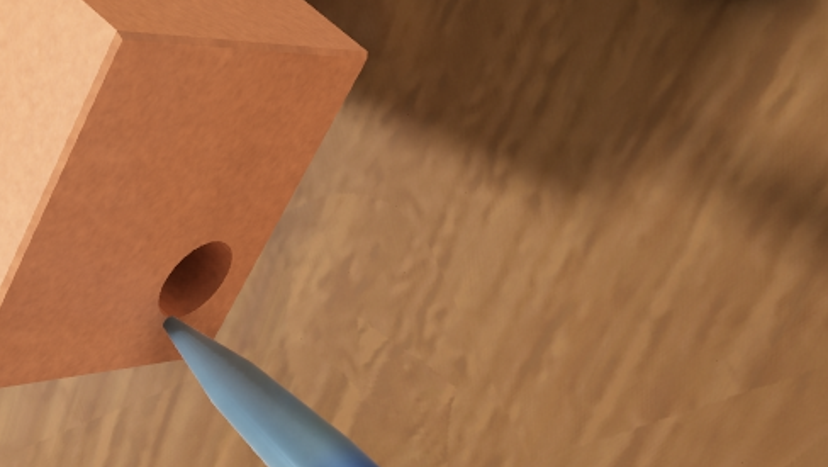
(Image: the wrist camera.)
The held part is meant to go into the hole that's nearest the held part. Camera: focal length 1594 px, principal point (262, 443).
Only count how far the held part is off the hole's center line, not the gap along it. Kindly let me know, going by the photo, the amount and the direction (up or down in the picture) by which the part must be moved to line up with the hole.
Up, 6.3 mm

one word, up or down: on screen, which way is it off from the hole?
down

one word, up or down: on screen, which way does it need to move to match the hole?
up
